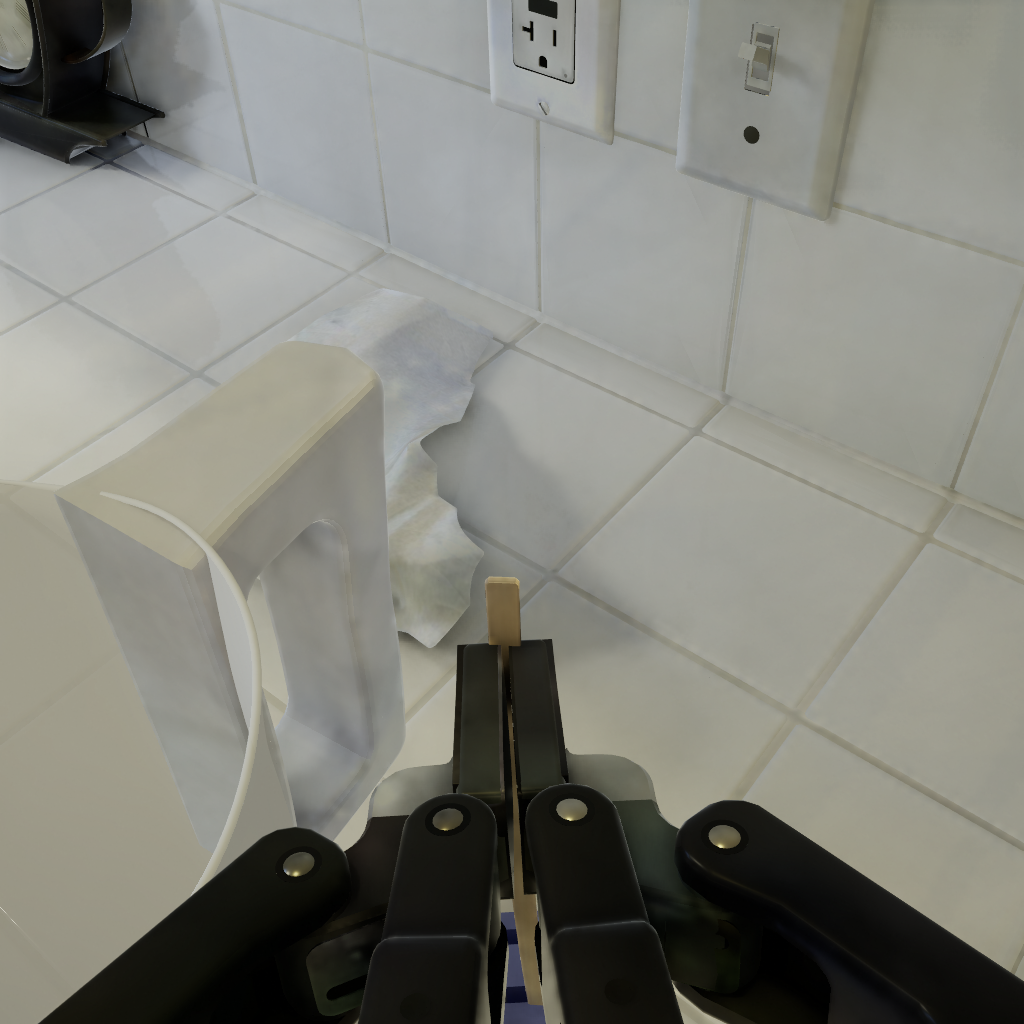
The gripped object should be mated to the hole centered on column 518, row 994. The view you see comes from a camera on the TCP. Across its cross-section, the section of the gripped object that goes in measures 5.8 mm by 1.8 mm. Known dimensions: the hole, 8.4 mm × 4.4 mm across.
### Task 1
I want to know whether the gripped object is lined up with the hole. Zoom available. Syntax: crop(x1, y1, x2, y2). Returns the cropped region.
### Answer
crop(480, 894, 610, 1024)
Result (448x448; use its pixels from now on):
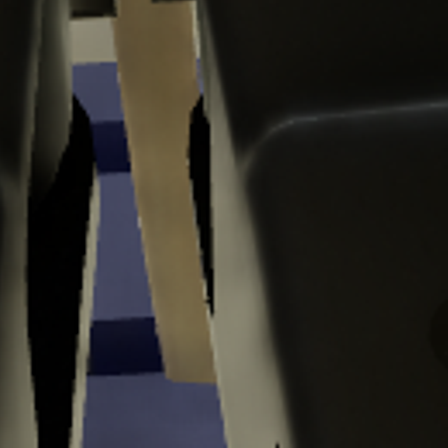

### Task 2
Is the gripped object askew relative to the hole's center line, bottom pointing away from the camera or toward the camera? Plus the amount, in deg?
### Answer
away, 1°

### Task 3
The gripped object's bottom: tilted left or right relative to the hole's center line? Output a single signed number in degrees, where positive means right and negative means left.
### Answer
+1

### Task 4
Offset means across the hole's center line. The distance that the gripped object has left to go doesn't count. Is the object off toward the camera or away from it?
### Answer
toward

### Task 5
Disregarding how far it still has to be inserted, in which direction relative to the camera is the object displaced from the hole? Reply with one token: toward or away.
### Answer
toward

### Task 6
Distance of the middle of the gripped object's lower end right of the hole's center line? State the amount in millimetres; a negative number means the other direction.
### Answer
+5

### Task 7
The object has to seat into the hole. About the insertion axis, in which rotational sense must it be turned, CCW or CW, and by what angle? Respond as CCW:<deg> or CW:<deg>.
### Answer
CCW:7

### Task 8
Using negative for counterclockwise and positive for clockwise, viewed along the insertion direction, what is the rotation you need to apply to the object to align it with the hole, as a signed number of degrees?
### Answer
-7°

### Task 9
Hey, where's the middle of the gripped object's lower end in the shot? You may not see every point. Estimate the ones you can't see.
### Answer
(198, 375)

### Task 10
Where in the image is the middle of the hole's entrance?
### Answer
(132, 345)

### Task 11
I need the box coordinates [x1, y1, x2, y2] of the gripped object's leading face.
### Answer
[165, 364, 232, 385]

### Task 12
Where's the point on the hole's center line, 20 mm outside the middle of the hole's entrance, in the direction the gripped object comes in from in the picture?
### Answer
(126, 246)

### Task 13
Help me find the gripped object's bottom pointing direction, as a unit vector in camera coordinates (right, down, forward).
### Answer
[0.05, 0.69, 0.72]

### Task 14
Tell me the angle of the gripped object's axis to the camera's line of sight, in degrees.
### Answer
19°

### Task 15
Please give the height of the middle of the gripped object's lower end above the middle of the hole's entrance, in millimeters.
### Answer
6 mm

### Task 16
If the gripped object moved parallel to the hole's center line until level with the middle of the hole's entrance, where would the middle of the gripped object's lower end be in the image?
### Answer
(199, 402)
